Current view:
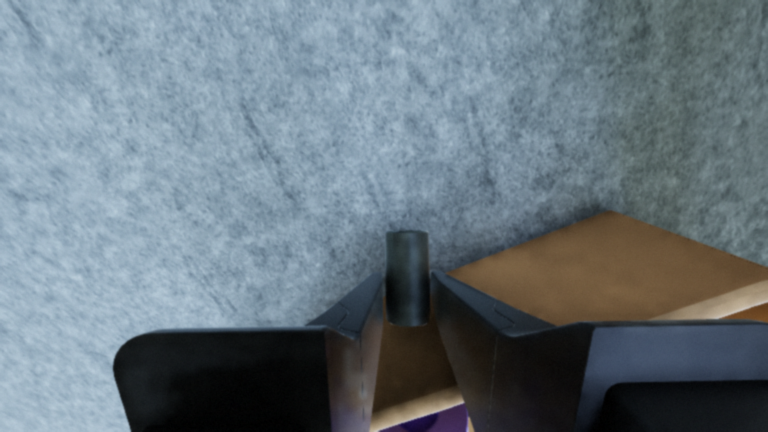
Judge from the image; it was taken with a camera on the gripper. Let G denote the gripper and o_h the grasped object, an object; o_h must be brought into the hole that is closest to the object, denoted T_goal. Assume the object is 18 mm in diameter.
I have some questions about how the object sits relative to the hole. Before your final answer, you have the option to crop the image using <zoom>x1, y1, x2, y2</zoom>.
<zoom>270, 132, 570, 432</zoom>
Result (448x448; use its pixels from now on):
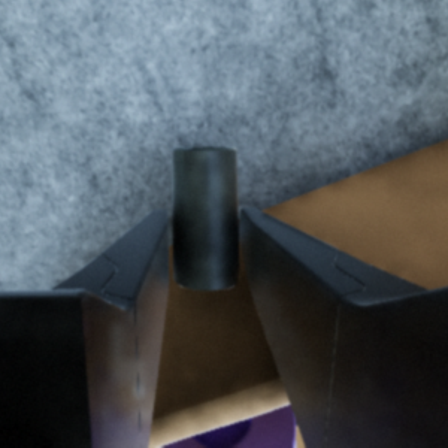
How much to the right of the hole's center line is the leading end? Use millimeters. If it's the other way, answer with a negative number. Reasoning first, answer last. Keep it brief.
Leading end at (206, 279), hole at (216, 409)
Gap along the axis ≈ 52.9 mm
Pushed straight in, it lands at (218, 410)
Its miss has a component of 1.7 px to the right
Scale that way ≈ 3.13 px/mm
Offset = 1.7 / 3.13 = 0.5 mm
Final answer: 0.5
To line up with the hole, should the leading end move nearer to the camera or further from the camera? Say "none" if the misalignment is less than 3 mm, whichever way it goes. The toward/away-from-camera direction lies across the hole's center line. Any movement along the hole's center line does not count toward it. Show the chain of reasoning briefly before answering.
Leading end at (206, 279), hole at (216, 409)
Gap along the axis ≈ 52.9 mm
Pushed straight in, it lands at (218, 410)
Its miss has a component of 1.1 px nearer to the camera
Scale that way ≈ 3.31 px/mm
Offset = 1.1 / 3.31 = 0.3 mm
Final answer: none
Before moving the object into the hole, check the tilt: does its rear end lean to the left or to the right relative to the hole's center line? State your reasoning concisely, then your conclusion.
Leading end at (206, 279)
30 mm back along its center line: (204, 169)
If it were straight, that would be at (196, 182)
The difference has a component of 9.4 px to the right
At about 3.85 px/mm, that's 9.4 / 3.85 = 2.4 mm
Its rear end leans asin(2.4 / 30) = 5° that way, so its leading end points to the left
Final answer: right
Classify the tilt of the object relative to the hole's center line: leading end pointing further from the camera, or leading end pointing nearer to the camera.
nearer
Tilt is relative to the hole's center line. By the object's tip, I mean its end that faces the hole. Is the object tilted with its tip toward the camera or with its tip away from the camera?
It's tilted 22° with its tip toward the camera.
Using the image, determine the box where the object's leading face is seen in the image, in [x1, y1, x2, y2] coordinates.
[173, 268, 239, 293]
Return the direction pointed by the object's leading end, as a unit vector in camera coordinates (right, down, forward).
[0.01, 1.00, -0.04]
